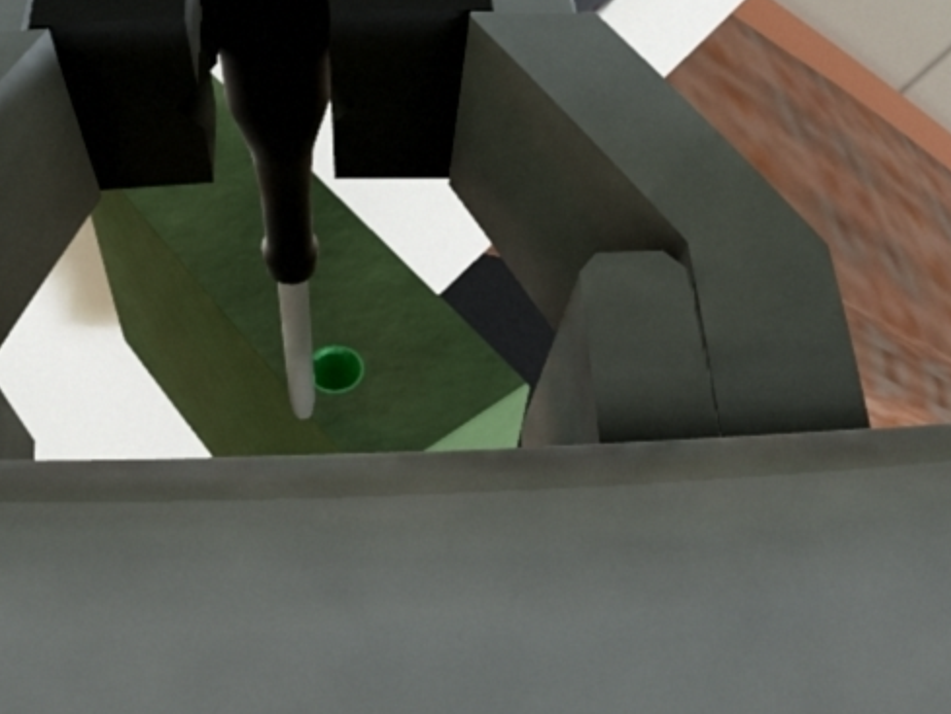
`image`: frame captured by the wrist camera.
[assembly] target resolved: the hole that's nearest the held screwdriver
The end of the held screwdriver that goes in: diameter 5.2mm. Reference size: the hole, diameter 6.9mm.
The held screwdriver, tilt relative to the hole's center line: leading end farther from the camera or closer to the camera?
farther
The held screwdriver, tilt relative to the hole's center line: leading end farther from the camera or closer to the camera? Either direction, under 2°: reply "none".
farther
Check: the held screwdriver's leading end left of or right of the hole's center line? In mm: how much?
left, 4 mm
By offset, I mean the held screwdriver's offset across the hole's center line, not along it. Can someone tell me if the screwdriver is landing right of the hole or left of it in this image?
It's landing left of it.
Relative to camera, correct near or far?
Far
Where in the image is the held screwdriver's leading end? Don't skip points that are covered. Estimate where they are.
[303, 416]
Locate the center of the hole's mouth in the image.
[334, 368]
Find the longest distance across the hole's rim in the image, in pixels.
52 px
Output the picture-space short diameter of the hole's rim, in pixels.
42 px
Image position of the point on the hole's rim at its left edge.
[308, 370]
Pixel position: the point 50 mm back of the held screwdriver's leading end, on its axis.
[284, 178]
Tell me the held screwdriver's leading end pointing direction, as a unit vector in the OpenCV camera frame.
[0.02, 0.50, 0.86]
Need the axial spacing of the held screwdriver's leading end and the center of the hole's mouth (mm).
0 mm
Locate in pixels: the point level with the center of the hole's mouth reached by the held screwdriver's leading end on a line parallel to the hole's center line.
[303, 416]
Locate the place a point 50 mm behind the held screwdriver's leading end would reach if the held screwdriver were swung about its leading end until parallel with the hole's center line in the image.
[282, 124]
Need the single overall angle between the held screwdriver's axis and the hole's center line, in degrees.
8°
